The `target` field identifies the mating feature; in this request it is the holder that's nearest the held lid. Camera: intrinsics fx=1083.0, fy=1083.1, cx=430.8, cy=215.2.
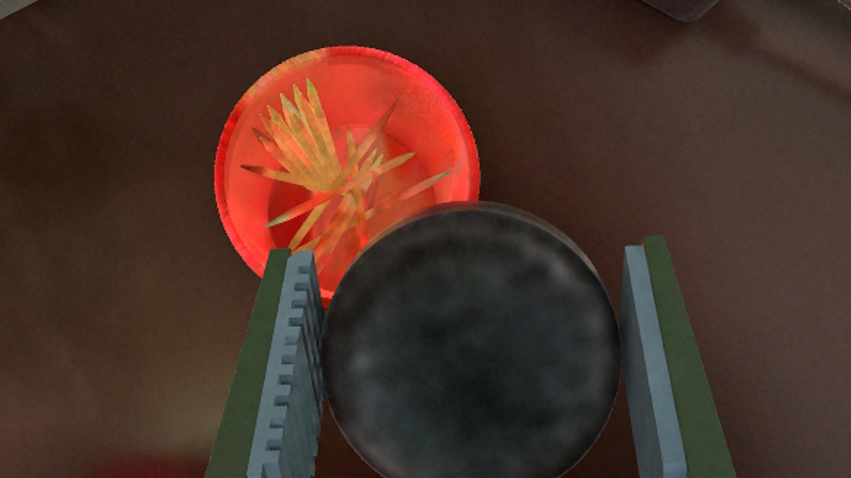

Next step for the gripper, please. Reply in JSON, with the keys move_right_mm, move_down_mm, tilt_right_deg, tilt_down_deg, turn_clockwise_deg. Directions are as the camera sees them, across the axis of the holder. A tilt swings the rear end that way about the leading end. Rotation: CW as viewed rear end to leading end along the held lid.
{"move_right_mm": -22.6, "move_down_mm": -31.6, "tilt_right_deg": 6, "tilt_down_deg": -14, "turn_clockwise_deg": 0}
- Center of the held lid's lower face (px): (470, 343)
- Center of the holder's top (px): (347, 175)
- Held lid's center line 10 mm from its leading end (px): (469, 358)
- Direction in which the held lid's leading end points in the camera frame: [0.05, -0.14, 0.99]
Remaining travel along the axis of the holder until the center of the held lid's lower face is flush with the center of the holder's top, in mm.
Hard to tell when looking along the axis: roughly 0 to 22 mm. A side view would help.
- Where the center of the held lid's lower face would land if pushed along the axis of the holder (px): (466, 342)
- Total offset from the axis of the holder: 38.8 mm
